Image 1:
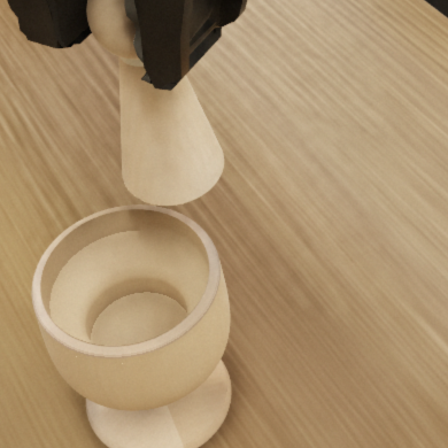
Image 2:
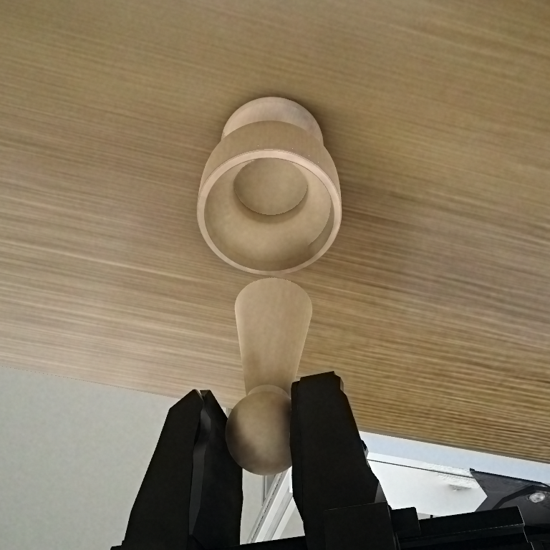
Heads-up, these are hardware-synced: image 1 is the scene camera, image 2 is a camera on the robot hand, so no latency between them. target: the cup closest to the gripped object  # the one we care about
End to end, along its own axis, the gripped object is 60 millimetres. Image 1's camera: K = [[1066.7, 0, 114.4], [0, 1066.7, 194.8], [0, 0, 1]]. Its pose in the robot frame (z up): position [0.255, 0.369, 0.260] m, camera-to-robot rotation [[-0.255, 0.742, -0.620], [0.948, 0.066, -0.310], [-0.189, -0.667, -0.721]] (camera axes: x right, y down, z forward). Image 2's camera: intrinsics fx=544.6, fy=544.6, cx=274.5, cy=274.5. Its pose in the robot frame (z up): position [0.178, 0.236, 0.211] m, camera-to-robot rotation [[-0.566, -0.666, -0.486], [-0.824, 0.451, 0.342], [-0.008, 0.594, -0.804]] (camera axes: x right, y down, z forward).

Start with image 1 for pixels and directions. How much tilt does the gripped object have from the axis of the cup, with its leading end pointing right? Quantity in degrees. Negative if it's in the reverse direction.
1.0
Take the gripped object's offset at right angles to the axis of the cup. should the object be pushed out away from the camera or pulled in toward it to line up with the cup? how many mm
pulled in toward the camera, 12.8 mm
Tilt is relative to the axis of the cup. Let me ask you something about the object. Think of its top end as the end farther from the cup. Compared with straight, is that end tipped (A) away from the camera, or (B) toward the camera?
B
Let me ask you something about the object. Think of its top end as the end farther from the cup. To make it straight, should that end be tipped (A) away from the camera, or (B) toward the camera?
A
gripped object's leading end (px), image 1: (172, 166)
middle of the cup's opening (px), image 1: (124, 275)
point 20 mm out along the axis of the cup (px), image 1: (108, 222)
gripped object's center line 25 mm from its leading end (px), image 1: (155, 93)
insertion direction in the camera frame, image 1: [0.19, 0.67, 0.72]
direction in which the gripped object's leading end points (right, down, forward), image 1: [0.20, 0.63, 0.75]
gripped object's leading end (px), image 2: (273, 308)
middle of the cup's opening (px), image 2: (269, 217)
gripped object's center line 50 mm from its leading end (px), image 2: (266, 433)
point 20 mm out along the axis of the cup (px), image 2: (268, 252)
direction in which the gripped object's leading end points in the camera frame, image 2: [0.03, -0.56, 0.82]
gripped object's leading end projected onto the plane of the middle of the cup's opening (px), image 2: (274, 272)
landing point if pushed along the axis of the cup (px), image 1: (184, 220)
